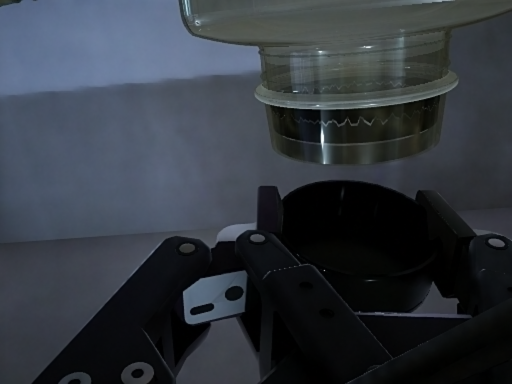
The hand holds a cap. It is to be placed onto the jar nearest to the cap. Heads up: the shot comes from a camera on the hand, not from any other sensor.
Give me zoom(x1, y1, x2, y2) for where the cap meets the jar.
zoom(150, 70, 460, 380)
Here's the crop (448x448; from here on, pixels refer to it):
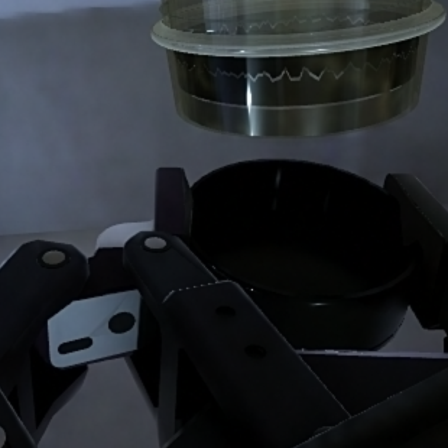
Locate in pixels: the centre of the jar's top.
(292, 98)
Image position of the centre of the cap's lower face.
(298, 218)
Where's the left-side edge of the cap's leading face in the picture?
(179, 203)
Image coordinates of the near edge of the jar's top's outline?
(292, 139)
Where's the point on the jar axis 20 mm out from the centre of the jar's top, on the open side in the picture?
(294, 186)
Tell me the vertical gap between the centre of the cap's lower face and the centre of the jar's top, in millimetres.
29.0 mm
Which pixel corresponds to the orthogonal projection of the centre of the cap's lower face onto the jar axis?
(294, 223)
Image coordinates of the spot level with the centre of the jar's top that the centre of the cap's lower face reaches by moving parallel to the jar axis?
(296, 94)
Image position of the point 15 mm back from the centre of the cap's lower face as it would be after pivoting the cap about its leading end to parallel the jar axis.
(299, 274)
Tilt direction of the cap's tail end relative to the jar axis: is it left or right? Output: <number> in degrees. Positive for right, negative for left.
-9
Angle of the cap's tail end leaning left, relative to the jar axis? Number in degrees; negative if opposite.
9
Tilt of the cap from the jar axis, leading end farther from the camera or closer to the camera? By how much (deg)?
closer, 8 degrees
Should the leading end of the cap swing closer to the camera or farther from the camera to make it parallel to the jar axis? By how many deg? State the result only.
farther, 8 degrees
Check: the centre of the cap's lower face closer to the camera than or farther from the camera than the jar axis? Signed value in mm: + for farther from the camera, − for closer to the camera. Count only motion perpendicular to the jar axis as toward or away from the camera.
2.7
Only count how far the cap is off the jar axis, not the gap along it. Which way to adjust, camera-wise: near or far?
Near.
